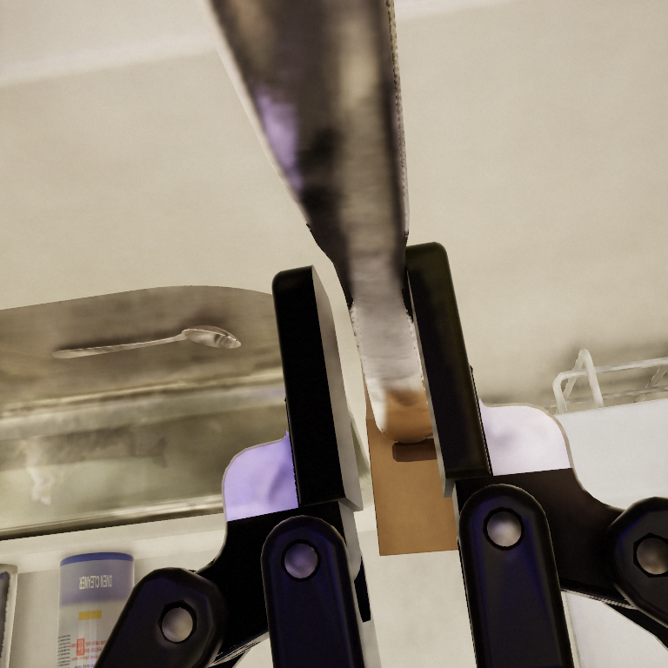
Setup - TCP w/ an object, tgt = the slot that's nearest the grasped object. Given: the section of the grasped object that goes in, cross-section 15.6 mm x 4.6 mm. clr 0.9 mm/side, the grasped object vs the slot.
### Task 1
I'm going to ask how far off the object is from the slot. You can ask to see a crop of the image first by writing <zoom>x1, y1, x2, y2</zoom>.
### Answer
<zoom>250, 280, 540, 570</zoom>
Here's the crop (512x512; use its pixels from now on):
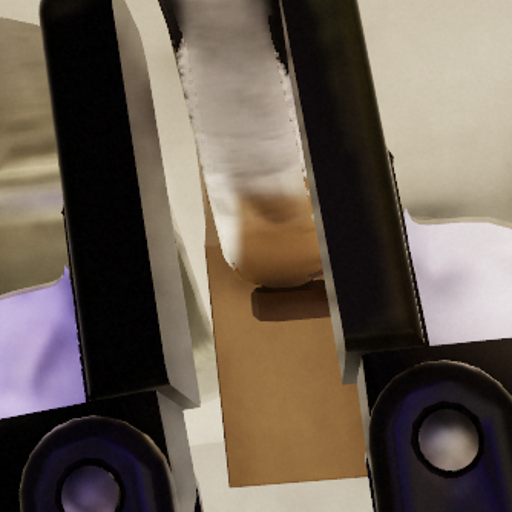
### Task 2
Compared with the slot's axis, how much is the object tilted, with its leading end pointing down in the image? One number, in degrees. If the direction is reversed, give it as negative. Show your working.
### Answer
Leading end at (285, 278)
50 mm back along its center line: (260, 177)
If it were straight, that would be at (301, 378)
The difference has a component of 188.1 px up in the image
At about 7.88 px/mm, that's 188.1 / 7.88 = 23.9 mm
Its back end leans asin(23.9 / 50) = 29° that way, so its leading end points down in the image
So: 29
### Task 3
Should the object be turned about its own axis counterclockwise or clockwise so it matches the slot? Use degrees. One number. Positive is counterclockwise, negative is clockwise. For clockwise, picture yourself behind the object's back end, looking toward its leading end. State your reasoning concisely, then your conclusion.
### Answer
Across its leading end, its midline runs from (260, 280) to (310, 275)
Matched to the slot, that would run from (260, 280) to (310, 275)
So it's rolled about 0°
So: 0
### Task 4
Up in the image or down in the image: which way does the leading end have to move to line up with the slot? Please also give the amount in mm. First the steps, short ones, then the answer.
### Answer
Leading end at (285, 278), slot at (304, 300)
Gap along the axis ≈ 3.9 mm
Pushed straight in, it lands at (284, 272)
Its miss has a component of 27.8 px up in the image
Scale that way ≈ 6.08 px/mm
Offset = 27.8 / 6.08 = 4.6 mm
So: Down, 4.6 mm
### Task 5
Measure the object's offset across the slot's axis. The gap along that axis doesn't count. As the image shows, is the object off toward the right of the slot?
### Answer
No
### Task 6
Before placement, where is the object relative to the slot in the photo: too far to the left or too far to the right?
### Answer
It's too far to the left.
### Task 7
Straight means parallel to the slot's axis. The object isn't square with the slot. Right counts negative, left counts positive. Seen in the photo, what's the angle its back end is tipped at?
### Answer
6°
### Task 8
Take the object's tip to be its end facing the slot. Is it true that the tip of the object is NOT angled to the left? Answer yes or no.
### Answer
yes
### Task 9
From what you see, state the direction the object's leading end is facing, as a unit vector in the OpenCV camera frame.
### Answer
[0.15, 0.37, 0.92]
